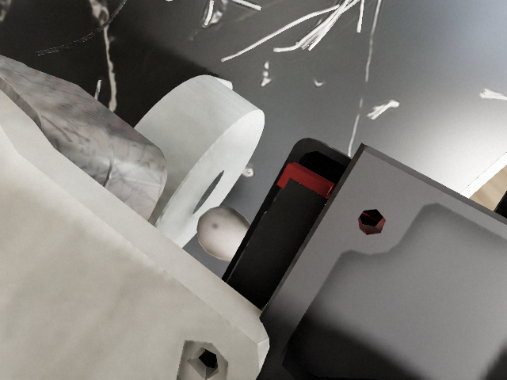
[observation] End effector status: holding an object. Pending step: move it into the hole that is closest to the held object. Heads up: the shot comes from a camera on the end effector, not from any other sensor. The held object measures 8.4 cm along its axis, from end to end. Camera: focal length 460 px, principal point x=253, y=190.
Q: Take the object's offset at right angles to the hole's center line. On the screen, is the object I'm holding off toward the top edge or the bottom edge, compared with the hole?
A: bottom
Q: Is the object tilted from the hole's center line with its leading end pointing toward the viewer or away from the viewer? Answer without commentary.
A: Away
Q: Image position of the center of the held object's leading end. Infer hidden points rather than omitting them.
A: x=200, y=217
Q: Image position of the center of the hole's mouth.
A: x=208, y=192
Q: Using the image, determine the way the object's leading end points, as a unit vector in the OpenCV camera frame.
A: [-0.80, -0.50, 0.32]
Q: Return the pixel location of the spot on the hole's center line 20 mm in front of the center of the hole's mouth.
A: x=254, y=226
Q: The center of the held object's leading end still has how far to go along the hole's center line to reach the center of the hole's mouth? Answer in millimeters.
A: 3.4 mm
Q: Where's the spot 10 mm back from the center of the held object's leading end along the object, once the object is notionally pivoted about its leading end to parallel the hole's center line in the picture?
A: x=224, y=235
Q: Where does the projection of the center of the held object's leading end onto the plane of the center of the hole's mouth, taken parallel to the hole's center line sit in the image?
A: x=193, y=212
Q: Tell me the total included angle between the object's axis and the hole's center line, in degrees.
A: 12°
